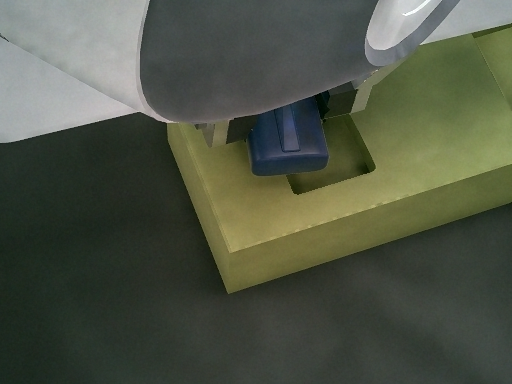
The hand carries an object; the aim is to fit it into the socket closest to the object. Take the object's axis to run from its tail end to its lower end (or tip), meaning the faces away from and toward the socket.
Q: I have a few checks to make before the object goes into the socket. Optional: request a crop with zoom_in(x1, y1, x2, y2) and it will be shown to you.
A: zoom_in(150, 0, 450, 300)
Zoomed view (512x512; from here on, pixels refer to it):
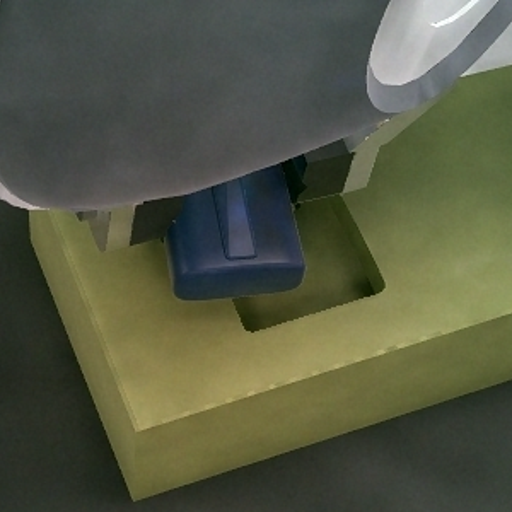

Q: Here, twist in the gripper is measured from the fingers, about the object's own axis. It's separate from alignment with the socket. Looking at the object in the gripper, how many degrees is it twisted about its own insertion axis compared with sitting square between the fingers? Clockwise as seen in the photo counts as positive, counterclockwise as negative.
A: 9°

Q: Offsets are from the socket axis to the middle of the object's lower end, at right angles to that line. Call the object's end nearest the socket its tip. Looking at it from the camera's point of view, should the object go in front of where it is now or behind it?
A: behind

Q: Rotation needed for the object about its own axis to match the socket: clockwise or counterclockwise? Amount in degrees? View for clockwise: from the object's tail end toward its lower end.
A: Counterclockwise, 11°

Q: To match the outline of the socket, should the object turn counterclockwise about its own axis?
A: Yes

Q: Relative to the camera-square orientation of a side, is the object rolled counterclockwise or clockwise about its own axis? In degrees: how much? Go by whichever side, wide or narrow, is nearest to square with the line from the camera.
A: Counterclockwise, 23°

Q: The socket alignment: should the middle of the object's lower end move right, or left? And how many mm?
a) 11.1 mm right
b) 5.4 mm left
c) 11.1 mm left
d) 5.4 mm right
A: a

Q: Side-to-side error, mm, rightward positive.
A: -11.1 mm

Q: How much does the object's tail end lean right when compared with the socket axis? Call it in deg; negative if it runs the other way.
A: 5

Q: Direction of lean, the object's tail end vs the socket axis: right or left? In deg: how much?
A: Right, 5°

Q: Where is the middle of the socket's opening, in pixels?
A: (277, 221)

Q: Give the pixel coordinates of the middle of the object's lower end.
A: (219, 213)

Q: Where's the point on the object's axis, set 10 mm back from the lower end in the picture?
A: (226, 186)

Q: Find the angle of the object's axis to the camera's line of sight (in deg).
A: 31°

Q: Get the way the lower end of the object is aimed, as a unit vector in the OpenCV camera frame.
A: [-0.12, 0.46, 0.88]

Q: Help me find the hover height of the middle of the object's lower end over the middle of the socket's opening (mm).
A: 5.6 mm

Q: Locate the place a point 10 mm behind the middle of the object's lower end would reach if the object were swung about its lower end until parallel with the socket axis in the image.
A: (222, 184)

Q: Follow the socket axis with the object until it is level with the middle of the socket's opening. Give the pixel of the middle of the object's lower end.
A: (218, 228)
